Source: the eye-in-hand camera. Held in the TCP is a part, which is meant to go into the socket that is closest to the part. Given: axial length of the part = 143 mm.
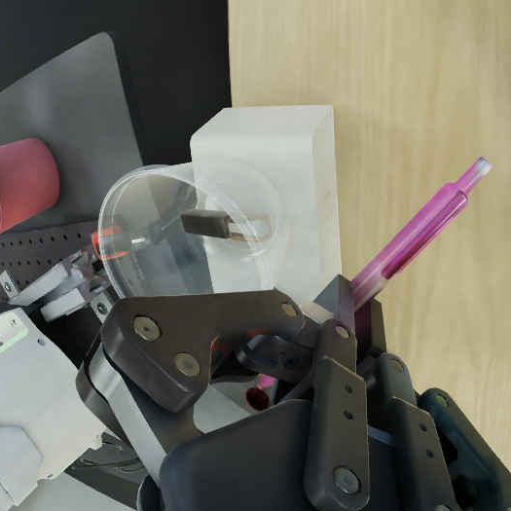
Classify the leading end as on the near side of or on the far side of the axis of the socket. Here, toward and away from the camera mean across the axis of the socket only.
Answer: Far side
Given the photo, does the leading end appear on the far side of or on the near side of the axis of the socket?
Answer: Far side
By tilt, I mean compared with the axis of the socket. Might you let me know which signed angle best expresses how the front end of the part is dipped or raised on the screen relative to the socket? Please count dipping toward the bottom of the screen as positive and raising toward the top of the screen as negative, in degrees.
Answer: +2°
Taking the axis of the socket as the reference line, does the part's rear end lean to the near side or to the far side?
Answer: Far side
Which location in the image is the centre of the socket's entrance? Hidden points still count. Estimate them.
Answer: [258, 399]
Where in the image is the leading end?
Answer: [259, 387]
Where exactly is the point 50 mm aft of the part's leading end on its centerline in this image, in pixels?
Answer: [322, 328]
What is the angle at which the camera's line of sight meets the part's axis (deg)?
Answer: 45 degrees
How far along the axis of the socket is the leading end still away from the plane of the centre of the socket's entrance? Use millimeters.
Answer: 3 mm
